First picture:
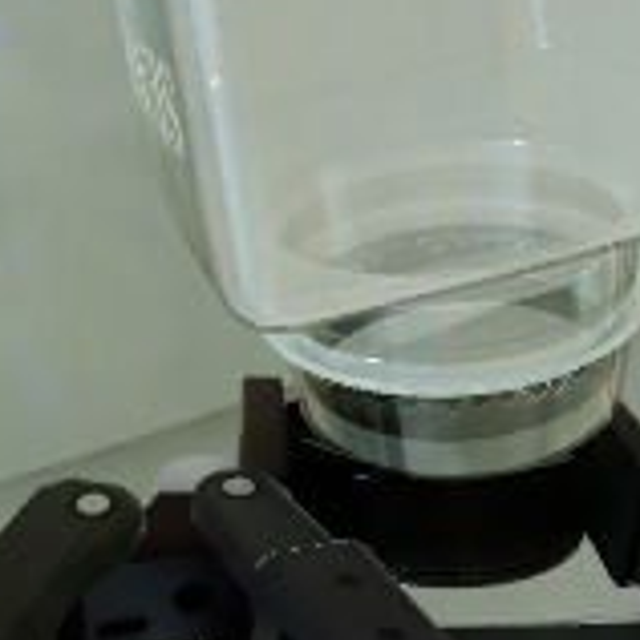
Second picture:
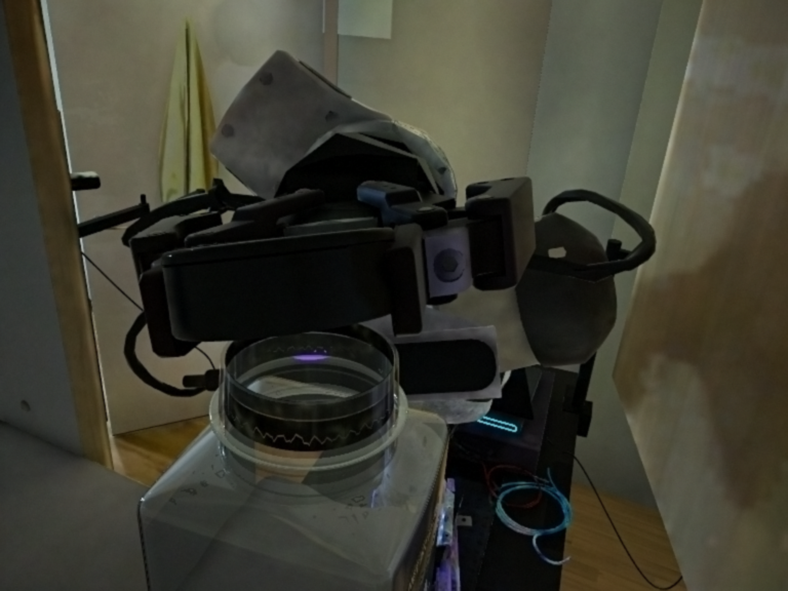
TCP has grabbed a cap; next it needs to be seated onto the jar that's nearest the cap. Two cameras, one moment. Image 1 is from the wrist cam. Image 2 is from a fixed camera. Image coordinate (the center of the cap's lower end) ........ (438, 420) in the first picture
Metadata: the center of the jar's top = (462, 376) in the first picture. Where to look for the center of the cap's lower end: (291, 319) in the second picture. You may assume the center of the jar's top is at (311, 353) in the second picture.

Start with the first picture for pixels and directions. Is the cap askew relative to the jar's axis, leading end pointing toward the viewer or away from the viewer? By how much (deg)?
away, 20°

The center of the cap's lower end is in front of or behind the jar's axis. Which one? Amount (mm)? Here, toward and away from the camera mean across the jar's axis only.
behind, 14.0 mm

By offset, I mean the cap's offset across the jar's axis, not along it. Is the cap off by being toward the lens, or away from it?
Away from the lens, 14.0 mm.

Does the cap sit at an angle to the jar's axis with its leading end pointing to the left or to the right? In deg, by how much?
right, 8°
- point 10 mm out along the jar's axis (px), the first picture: (465, 430)
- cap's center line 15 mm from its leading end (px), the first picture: (430, 501)
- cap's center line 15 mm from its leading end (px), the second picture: (283, 257)
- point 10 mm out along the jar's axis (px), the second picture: (311, 321)
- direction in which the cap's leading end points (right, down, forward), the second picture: [0.11, 0.99, 0.10]
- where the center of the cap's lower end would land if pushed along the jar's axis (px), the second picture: (291, 381)
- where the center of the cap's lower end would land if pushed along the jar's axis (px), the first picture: (430, 331)

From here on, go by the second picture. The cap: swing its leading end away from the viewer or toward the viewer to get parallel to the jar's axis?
away

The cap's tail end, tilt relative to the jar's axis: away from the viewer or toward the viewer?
away
